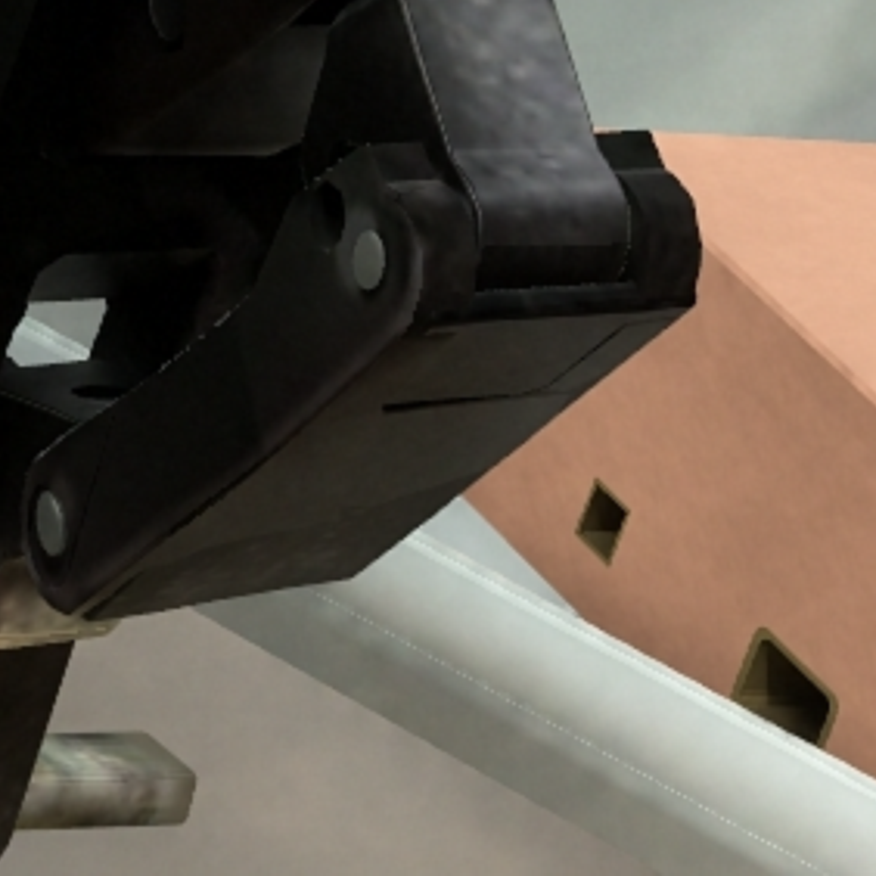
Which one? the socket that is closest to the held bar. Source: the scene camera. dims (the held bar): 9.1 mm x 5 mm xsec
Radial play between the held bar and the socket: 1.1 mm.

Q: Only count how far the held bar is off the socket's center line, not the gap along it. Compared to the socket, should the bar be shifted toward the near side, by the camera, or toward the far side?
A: Toward the near side, 6.9 mm.
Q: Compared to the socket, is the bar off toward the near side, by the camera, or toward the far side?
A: Toward the far side, 6.9 mm.
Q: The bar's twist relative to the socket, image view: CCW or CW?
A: CCW
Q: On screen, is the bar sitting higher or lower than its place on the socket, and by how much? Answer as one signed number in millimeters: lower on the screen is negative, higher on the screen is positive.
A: -5.9 mm
